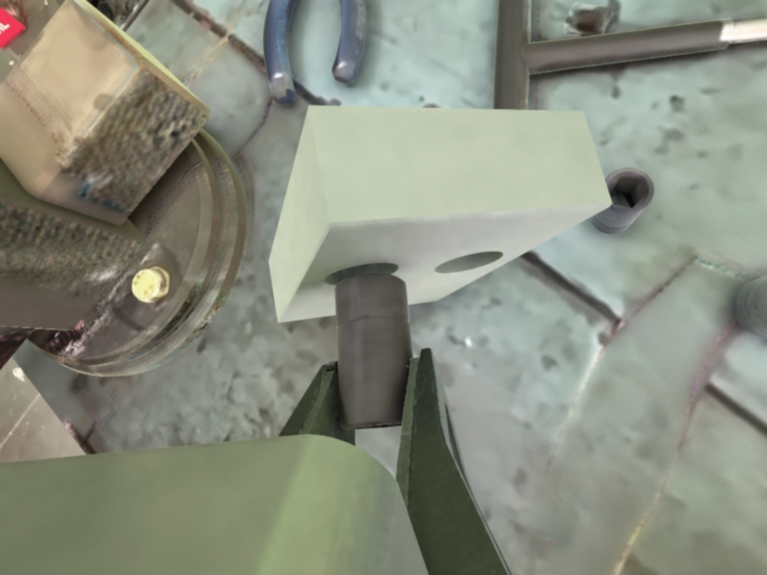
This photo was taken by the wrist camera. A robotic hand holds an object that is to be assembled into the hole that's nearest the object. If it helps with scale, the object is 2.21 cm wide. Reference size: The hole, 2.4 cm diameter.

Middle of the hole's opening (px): (361, 274)
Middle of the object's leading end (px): (370, 284)
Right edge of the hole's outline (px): (398, 267)
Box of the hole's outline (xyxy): [323, 262, 398, 285]
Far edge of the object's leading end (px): (371, 295)
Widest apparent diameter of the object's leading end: 71 px
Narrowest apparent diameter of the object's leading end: 24 px
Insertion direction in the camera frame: [-0.19, -0.96, 0.20]
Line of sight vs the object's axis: 70 deg
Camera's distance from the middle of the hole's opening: 14.7 cm
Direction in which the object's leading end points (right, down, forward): [-0.08, -0.94, 0.33]
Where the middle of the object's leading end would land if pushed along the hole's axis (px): (367, 271)
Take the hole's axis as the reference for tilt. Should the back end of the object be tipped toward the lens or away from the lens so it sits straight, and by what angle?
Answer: Away from the lens, 8°
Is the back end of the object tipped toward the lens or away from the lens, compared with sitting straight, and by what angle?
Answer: Toward the lens, 8°
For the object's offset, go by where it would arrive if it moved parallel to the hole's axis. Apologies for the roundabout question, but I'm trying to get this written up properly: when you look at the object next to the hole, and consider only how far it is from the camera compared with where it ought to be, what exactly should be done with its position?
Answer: Move it farther from the camera
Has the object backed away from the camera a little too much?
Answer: No
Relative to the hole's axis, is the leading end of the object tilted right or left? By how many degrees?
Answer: Right, 7 deg
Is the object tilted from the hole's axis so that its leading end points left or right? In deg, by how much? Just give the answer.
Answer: Right, 7 deg
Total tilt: 10 deg
